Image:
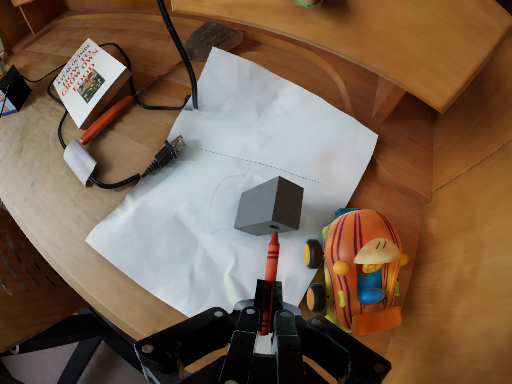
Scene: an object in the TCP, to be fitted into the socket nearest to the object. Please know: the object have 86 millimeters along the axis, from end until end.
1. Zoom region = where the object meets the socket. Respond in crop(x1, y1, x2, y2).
crop(230, 220, 330, 320)
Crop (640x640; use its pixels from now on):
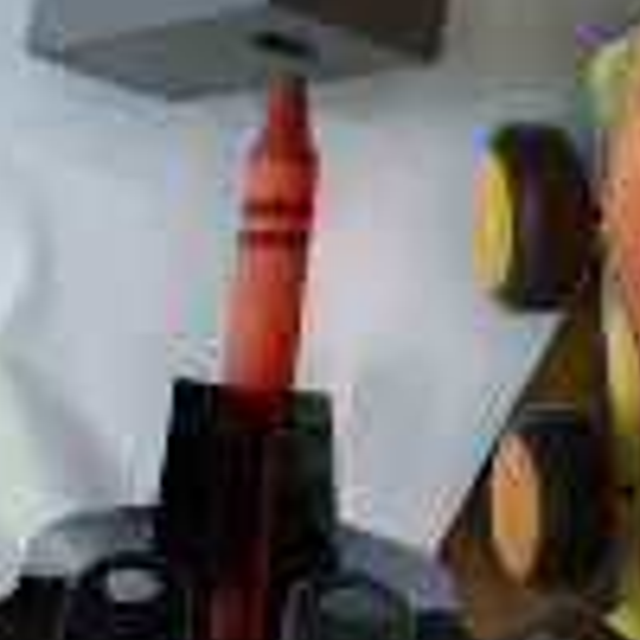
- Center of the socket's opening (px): (292, 47)
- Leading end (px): (292, 73)
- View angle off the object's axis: 78°
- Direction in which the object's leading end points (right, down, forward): [0.12, -0.93, 0.35]
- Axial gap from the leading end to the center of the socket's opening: 1.3 mm
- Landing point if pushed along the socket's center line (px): (294, 63)

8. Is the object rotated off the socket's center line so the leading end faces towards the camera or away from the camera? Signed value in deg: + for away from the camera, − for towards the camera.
-2

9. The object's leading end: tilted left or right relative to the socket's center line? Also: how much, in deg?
4° left

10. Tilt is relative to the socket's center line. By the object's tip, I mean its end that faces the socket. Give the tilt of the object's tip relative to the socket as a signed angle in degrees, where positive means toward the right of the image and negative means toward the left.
-4°

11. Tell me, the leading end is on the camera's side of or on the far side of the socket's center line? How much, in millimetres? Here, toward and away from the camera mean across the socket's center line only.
Unclear from this view: probably between 3.0 mm to the camera's side and 11.0 mm to the far side. I'd look again from closer, or from another side.
